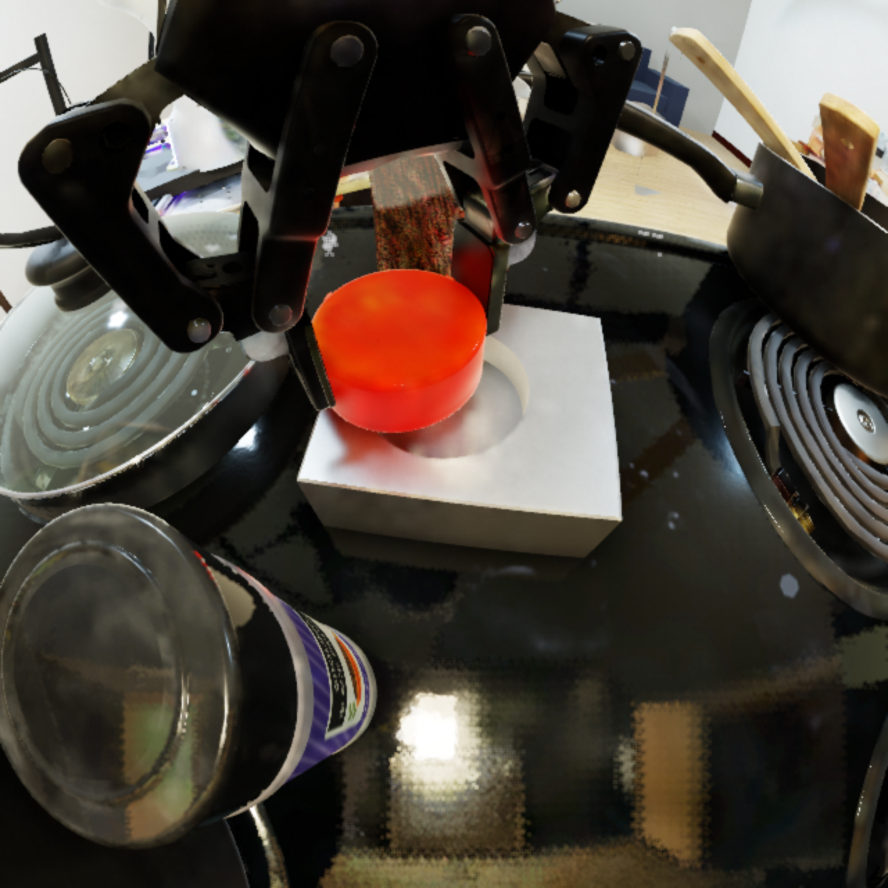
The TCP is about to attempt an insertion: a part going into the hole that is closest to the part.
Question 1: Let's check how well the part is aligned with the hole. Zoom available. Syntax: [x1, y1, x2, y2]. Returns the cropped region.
[140, 200, 550, 610]
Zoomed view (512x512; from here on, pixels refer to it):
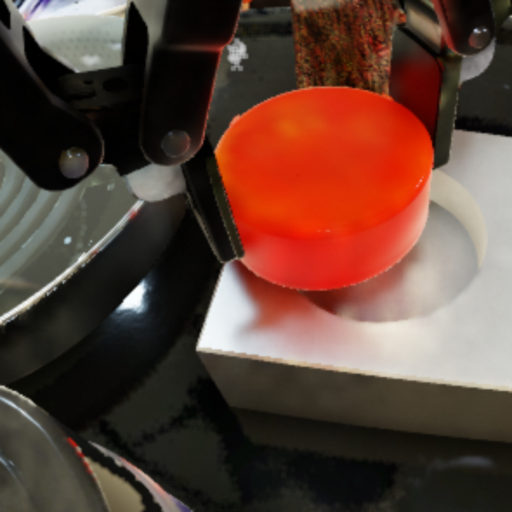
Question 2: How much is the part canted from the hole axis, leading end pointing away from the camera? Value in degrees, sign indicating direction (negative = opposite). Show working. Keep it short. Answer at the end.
If it were straight, the part would be seen about 42° from end-on
It's seen about 42° from end-on
Its upper end leans 42 - 42 = 0°
So: 0
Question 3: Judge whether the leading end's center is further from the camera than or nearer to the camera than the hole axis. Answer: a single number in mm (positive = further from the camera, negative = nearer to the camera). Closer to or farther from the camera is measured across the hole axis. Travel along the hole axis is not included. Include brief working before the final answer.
Leading end at (326, 208), hole at (382, 230)
Gap along the axis ≈ 0.9 mm
Pushed straight in, it lands at (326, 210)
Its miss has a component of 21.5 px further from the camera
Scale that way ≈ 2.79 px/mm
Offset = 21.5 / 2.79 = 7.7 mm
So: 7.7
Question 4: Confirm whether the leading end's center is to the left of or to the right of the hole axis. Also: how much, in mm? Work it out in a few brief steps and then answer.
Leading end at (326, 208), hole at (382, 230)
Gap along the axis ≈ 0.9 mm
Pushed straight in, it lands at (326, 210)
Its miss has a component of 55.5 px to the left
Scale that way ≈ 3.69 px/mm
Offset = 55.5 / 3.69 = 15.0 mm
So: 15.0 mm left
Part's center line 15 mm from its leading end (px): (322, 169)
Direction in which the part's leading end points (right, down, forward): [-0.01, 0.53, 0.85]
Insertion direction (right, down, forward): [-0.02, 0.52, 0.85]
